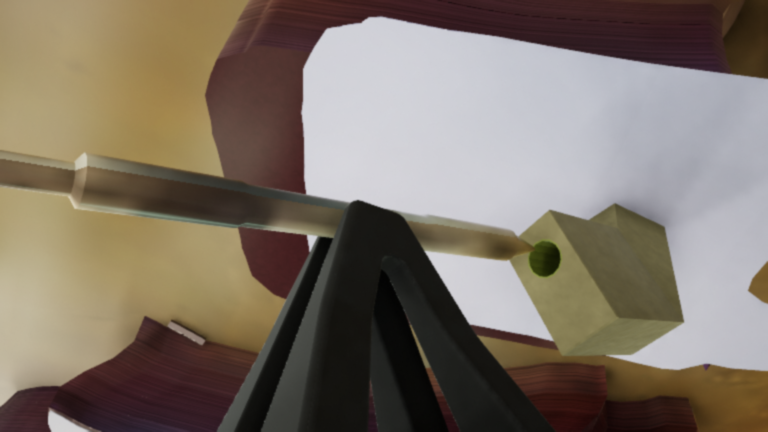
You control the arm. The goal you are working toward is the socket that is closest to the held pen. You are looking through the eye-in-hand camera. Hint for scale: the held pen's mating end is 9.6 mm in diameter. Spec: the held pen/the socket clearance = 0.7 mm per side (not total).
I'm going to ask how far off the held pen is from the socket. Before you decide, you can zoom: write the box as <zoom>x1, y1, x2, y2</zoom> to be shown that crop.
<zoom>450, 180, 580, 310</zoom>
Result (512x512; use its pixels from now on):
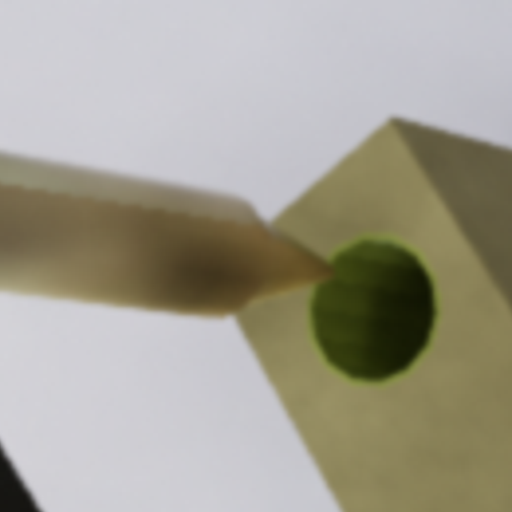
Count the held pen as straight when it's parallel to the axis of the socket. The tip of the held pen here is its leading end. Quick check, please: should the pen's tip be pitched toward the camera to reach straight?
No
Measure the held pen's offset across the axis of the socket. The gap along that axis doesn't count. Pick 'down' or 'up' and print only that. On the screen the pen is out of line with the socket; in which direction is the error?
up
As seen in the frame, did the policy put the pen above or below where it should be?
Above
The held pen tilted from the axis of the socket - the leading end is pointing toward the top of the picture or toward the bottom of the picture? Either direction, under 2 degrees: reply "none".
none
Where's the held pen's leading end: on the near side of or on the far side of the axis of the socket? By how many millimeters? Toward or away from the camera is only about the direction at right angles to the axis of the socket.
far side, 3.8 mm
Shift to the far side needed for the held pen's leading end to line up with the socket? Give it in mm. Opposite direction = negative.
-3.8
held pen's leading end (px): (329,271)
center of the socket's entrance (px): (372,310)
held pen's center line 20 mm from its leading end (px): (155,245)
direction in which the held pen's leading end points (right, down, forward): [0.79, 0.13, 0.60]
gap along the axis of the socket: 0.8 mm
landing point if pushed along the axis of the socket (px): (336,273)
